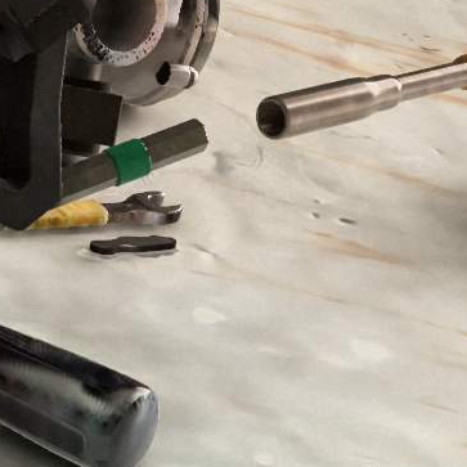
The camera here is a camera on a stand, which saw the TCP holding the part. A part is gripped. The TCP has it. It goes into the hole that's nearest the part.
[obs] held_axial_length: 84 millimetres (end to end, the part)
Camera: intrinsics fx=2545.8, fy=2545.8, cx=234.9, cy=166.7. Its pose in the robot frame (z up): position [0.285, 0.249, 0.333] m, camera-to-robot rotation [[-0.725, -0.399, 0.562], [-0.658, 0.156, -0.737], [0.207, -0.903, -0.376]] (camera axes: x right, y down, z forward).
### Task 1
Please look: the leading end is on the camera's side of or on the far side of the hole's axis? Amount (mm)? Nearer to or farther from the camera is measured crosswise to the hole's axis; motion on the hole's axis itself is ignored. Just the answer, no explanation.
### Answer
Camera's side, 3.0 mm

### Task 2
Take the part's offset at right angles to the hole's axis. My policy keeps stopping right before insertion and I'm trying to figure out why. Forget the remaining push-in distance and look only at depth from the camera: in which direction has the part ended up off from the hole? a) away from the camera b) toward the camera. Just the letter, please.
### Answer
b

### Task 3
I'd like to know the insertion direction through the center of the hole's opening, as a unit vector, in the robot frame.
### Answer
[0.00, -1.00, 0.02]

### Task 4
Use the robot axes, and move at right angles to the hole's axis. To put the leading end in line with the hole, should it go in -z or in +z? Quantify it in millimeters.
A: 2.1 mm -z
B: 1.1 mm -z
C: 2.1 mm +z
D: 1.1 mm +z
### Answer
A

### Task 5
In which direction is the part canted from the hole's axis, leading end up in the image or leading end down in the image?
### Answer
Up

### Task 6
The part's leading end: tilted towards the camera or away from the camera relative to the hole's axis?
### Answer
Towards

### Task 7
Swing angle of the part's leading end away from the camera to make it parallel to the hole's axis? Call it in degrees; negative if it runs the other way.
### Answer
21

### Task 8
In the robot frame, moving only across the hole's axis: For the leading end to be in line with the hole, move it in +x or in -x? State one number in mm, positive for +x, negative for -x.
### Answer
2.2

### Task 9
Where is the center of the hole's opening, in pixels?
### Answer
(271, 119)

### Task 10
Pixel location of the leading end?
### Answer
(201, 133)

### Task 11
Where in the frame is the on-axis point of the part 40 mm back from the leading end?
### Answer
(70, 183)

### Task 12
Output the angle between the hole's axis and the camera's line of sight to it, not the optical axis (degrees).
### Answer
42°

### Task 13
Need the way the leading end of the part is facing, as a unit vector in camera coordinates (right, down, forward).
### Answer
[0.84, -0.33, 0.43]

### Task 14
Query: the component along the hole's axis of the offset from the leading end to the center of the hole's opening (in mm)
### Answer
31.5 mm

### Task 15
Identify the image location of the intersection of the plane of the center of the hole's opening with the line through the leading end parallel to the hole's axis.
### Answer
(279, 115)

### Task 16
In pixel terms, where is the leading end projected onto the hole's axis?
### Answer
(194, 137)
